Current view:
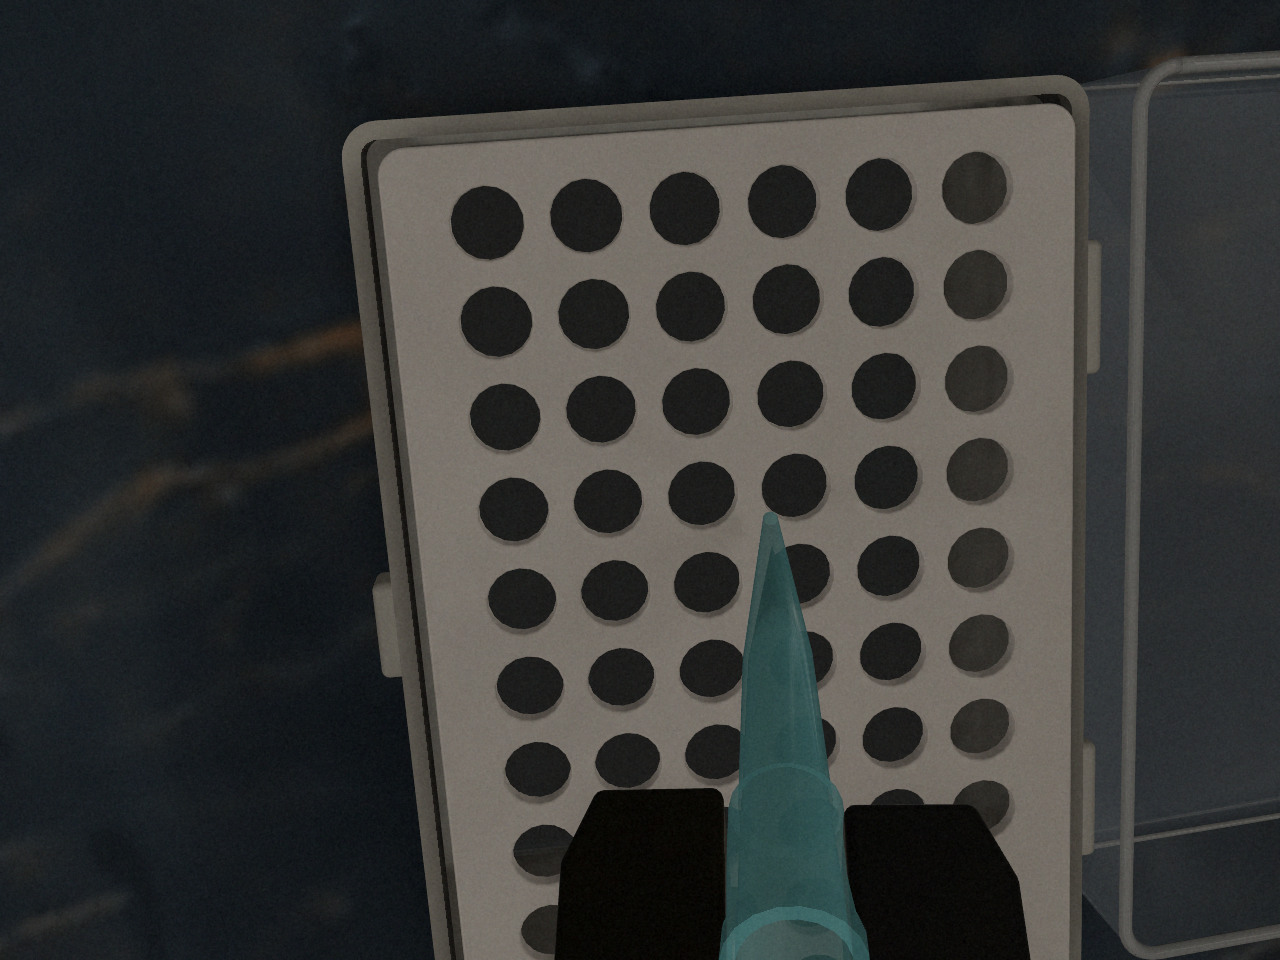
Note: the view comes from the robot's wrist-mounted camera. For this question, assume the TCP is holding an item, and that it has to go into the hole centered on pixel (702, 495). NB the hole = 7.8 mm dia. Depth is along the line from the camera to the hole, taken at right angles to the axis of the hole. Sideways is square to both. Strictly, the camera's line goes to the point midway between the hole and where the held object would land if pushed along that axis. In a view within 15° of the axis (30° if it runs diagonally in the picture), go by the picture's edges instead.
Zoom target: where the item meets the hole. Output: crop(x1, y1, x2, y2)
crop(610, 380, 910, 680)
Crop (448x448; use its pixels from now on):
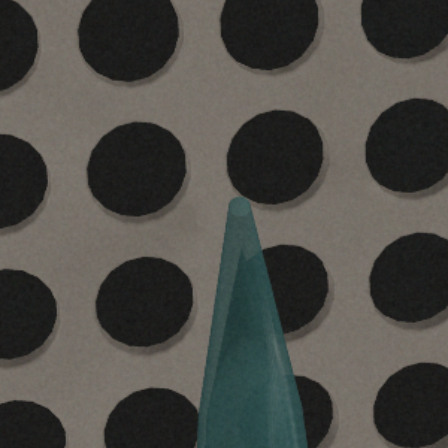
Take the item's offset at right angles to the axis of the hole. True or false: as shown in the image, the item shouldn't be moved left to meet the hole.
False
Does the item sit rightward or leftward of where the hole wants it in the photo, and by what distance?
Rightward, 5 mm
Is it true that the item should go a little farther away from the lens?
No
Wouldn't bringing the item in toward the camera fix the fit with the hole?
Yes
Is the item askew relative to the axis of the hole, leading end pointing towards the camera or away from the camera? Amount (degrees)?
Towards, 3.1°
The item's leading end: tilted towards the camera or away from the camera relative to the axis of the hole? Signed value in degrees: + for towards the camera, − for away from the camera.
3.1
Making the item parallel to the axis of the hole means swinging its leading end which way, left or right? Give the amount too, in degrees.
Left, 11.8°
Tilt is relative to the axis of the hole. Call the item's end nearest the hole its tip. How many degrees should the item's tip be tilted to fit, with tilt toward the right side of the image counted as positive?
-11.8°
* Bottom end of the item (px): (239, 206)
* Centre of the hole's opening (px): (138, 173)
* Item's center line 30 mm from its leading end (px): (250, 407)
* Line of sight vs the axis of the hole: 15.6°
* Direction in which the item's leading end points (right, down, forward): [0.07, -0.37, 0.93]
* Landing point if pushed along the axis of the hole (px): (229, 192)
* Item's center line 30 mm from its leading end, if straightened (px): (328, 336)
